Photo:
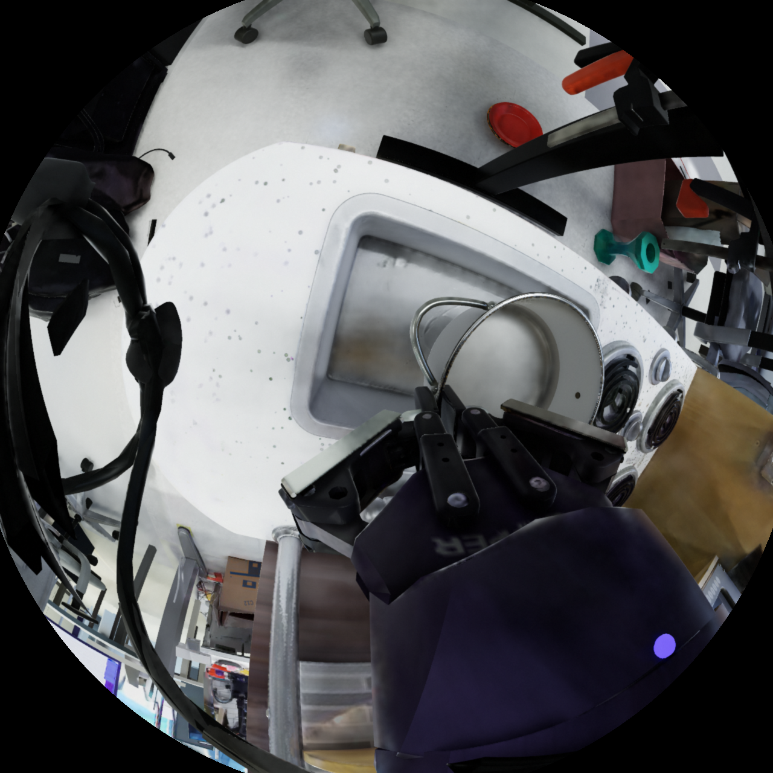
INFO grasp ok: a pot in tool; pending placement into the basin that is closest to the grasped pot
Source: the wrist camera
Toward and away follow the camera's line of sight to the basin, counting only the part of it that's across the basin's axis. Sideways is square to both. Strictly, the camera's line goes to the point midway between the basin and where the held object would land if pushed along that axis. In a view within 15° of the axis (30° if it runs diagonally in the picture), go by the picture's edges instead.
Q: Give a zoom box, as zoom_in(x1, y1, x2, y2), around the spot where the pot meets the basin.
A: zoom_in(240, 130, 710, 600)
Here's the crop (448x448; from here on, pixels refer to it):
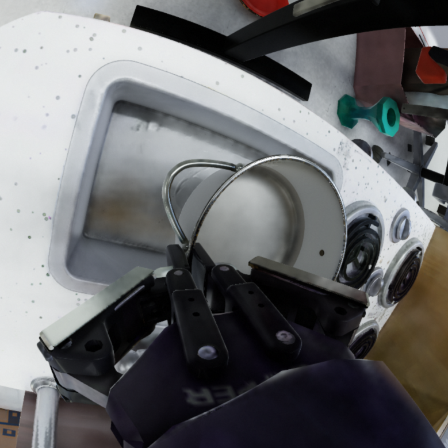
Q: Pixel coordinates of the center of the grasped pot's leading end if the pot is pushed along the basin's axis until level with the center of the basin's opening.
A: (235, 230)
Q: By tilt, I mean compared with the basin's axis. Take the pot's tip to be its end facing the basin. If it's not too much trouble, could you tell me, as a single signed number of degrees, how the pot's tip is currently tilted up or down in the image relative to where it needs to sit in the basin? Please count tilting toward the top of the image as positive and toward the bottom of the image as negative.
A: -6.4°
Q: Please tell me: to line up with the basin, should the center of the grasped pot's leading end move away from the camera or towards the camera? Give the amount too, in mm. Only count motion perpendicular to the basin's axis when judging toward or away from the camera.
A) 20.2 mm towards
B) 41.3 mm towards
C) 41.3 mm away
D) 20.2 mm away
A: A
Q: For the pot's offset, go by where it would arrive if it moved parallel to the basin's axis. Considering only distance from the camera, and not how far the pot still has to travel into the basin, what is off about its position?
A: It is too far from the camera
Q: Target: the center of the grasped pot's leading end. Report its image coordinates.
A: (239, 234)
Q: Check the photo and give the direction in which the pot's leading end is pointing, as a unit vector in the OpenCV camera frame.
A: [-0.12, -0.29, 0.95]
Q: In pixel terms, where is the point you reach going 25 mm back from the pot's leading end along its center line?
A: (254, 242)
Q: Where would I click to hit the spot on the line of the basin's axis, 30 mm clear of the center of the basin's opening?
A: (235, 233)
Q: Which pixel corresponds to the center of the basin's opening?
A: (219, 218)
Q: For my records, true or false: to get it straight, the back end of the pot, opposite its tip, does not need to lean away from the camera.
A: False
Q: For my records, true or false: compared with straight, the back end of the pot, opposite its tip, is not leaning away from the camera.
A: True
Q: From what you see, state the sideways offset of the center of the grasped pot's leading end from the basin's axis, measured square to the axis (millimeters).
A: 20.2
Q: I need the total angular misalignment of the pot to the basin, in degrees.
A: 8.6
